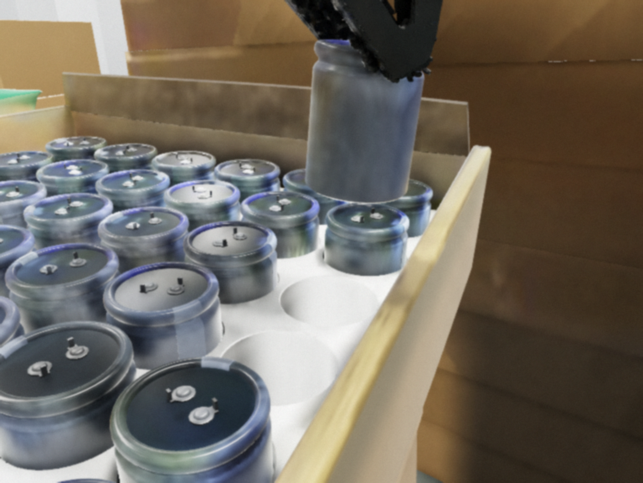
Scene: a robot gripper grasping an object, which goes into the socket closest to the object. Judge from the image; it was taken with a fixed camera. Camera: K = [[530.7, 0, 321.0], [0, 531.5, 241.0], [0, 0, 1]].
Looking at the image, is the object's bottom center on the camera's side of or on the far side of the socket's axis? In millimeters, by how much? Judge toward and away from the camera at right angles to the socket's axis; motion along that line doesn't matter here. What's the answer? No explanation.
far side, 4 mm
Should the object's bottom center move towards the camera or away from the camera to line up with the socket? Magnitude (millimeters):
towards, 4 mm
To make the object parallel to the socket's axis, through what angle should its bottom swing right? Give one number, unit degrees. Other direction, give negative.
4
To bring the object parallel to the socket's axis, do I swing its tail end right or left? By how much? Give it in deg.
left, 4°
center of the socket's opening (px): (328, 298)
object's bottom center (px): (355, 186)
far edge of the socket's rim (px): (330, 275)
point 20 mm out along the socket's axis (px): (330, 254)
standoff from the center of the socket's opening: 46 mm
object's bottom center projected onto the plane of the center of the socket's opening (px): (350, 294)
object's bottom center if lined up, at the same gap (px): (331, 189)
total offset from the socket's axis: 10 mm
